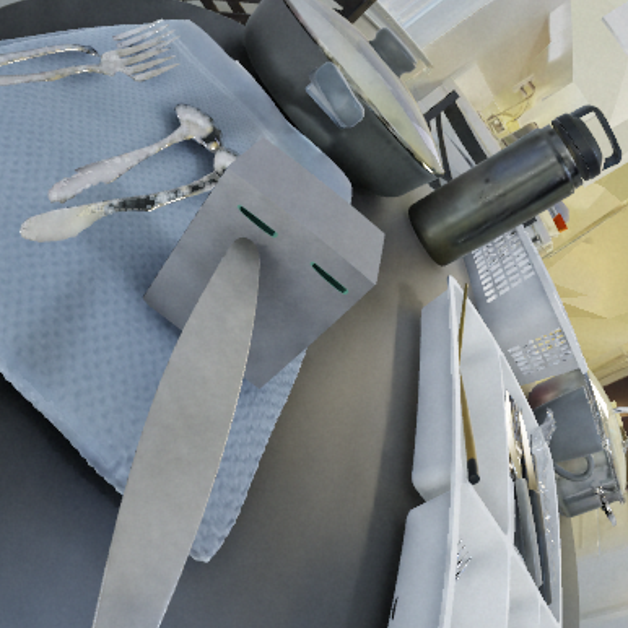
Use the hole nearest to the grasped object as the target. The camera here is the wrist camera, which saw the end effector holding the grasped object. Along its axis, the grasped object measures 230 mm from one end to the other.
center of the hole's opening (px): (256, 221)
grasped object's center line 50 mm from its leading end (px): (209, 367)
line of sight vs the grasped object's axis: 36°
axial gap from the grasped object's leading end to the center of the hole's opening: 2.6 mm
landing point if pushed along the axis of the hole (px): (251, 236)
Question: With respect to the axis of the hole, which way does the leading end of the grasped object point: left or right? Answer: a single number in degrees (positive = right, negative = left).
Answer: -8
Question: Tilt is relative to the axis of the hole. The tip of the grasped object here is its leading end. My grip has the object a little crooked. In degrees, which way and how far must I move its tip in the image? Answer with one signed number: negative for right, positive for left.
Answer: -8°
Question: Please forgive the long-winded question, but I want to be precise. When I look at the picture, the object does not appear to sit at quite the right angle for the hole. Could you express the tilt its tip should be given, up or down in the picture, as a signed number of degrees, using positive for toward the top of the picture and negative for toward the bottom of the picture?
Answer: -9°
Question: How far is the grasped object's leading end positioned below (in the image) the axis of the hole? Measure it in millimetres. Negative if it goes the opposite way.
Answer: 5.3
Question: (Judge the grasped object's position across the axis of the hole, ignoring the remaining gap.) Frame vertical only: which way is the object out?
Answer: Toward the bottom
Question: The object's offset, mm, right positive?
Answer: -1.2 mm
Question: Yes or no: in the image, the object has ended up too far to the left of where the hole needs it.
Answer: Yes
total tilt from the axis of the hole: 12°
